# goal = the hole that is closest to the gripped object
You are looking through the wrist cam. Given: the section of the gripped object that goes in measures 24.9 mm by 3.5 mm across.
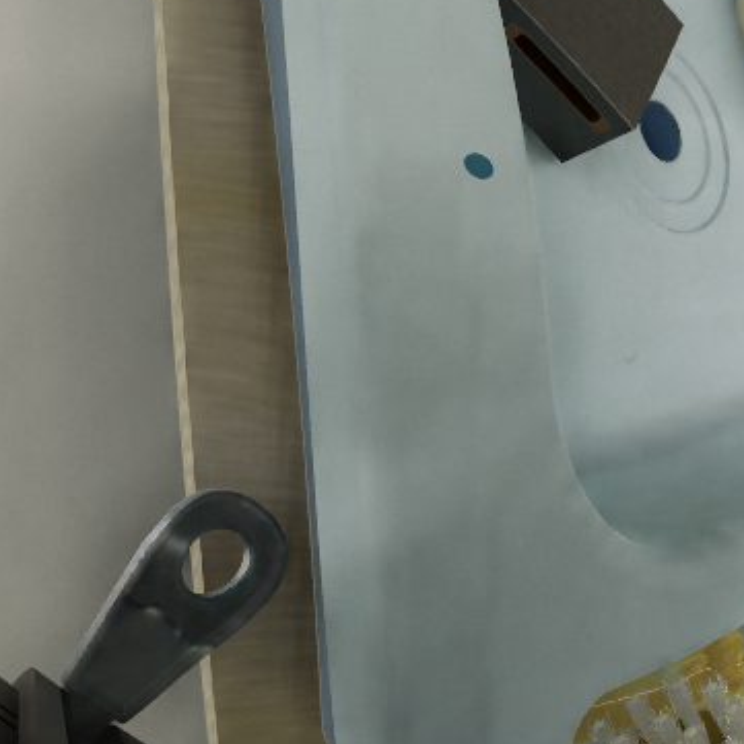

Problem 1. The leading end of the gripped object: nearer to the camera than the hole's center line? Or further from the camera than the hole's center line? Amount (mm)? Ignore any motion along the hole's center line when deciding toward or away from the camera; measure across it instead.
Further, 8 mm
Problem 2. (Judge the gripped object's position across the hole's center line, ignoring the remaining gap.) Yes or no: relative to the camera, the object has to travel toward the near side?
Yes
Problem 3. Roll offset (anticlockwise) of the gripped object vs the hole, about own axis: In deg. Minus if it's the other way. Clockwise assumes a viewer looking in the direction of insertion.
-12
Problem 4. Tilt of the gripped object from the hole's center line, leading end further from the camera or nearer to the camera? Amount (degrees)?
Further, 4 deg
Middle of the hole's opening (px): (558, 78)
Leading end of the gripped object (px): (262, 507)
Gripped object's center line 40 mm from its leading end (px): (109, 688)
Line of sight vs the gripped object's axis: 82 deg
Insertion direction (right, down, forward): [0.62, -0.73, 0.29]
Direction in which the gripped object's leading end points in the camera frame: [0.62, -0.69, 0.36]
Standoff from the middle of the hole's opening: 106 mm
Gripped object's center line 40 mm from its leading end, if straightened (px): (113, 686)
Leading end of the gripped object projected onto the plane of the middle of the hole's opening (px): (548, 100)
